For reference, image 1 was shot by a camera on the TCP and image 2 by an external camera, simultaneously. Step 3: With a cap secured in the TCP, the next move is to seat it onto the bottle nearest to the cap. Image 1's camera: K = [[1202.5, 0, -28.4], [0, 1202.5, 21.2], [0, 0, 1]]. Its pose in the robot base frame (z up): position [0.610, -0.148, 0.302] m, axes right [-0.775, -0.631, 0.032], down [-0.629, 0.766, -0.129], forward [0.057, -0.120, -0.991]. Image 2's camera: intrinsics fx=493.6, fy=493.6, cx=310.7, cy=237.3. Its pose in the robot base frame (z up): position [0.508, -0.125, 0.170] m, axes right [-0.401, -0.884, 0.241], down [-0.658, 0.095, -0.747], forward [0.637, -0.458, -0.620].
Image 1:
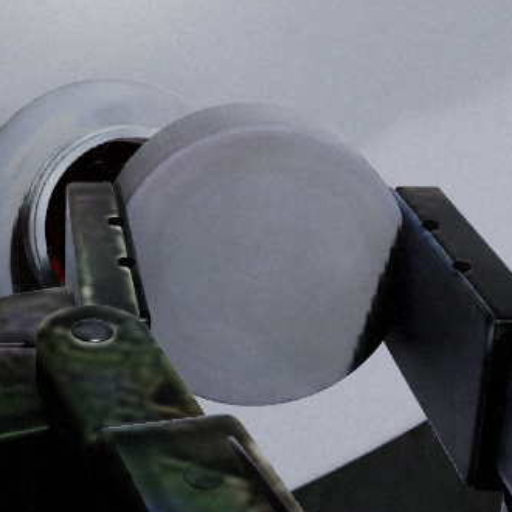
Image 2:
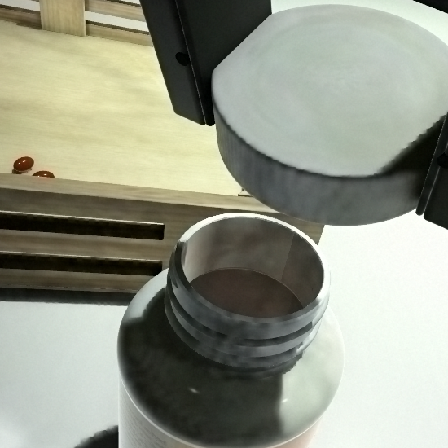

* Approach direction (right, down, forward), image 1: [-0.03, 0.13, 0.99]
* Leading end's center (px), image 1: [242, 239]
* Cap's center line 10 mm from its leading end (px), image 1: [258, 268]
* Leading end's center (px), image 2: [337, 129]
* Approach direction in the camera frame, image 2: [-0.24, 0.75, 0.62]
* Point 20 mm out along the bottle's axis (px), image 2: [272, 187]
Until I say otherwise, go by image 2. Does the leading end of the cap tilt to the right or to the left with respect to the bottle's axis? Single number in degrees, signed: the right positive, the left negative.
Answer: 9
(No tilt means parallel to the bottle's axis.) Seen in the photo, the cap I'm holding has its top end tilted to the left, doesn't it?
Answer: Yes
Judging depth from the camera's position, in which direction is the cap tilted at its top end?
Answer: Toward the camera's position
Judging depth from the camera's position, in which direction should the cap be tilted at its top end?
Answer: Away from the camera's position
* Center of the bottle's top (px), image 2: [255, 261]
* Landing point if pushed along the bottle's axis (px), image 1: [187, 228]
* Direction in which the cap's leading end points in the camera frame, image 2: [-0.04, 0.56, 0.83]
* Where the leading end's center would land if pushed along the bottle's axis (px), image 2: [290, 280]
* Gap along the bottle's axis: 37 mm
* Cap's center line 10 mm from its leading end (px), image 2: [342, 81]
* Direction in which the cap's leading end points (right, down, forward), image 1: [0.01, -0.21, 0.98]
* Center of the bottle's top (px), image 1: [135, 229]
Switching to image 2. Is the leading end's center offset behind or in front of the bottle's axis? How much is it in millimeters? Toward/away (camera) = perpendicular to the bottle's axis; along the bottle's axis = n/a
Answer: In front, 3 mm
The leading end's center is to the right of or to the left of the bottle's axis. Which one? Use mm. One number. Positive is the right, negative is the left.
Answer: 8
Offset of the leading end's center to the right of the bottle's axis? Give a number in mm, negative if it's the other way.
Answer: 8
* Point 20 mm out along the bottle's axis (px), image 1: [157, 235]
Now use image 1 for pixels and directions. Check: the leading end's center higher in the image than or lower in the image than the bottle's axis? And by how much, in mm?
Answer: 0 mm
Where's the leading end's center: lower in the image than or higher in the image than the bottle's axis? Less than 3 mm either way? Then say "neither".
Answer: neither
